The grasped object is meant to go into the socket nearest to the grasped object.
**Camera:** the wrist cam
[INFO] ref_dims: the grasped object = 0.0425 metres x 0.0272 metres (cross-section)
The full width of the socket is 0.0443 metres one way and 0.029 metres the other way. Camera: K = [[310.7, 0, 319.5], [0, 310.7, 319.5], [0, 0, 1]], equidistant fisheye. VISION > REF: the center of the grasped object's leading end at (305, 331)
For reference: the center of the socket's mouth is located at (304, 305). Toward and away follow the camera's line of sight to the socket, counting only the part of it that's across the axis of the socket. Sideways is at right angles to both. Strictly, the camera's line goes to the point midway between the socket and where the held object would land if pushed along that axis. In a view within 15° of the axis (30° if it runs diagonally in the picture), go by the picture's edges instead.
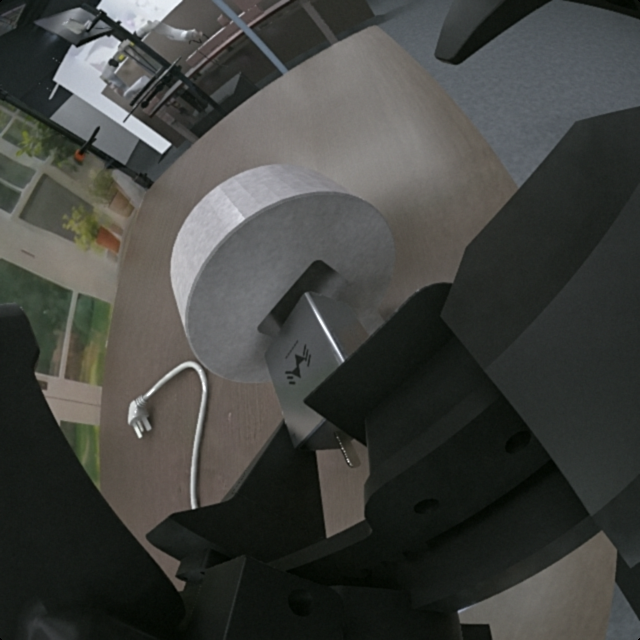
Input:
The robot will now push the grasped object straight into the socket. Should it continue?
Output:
Not yet. Tilt the grasped object's tail end 7.3° to the right and 8.6° further from the camera, pivoting on its leading end. Turn it 12.9° clockwise, as seen from its tail end. Move the grasped object 7 mm to the right and 7 mm nearer to the camera. Then guide it straight in.
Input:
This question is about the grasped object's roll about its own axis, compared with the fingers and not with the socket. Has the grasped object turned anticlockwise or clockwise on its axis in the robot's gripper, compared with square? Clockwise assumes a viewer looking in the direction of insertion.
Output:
Anticlockwise
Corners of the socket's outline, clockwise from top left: (317, 256), (350, 281), (293, 344), (254, 330)
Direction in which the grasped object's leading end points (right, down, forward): [-0.34, -0.63, 0.70]
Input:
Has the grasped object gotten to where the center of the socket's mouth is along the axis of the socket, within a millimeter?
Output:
No
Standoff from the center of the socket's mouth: 8 mm
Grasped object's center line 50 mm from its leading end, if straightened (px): (366, 414)
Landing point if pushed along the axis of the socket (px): (297, 320)
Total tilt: 11.3°
